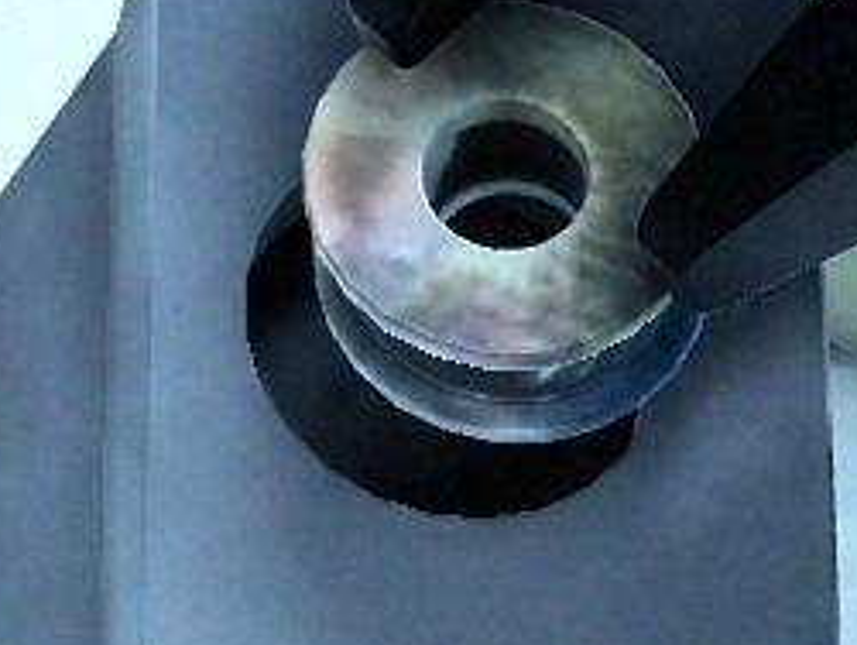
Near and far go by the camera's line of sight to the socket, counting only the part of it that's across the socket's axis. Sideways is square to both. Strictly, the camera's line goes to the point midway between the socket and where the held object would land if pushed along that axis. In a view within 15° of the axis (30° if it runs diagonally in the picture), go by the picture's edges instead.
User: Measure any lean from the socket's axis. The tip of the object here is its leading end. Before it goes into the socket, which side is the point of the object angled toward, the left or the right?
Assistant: It's angled toward the right.
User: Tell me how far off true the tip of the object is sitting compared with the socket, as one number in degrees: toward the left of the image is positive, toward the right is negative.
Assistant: -8°
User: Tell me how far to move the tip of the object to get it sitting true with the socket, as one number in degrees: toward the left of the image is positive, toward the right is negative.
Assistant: 8°
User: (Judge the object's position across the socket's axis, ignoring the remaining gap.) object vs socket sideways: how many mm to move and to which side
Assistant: 1.6 mm, left
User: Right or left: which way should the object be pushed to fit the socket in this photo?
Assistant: It should be pushed to the left.
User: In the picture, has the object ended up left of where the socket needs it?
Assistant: No
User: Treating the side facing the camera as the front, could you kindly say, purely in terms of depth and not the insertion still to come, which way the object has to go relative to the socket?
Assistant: Toward the front
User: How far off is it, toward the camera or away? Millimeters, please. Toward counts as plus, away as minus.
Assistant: -2.4 mm
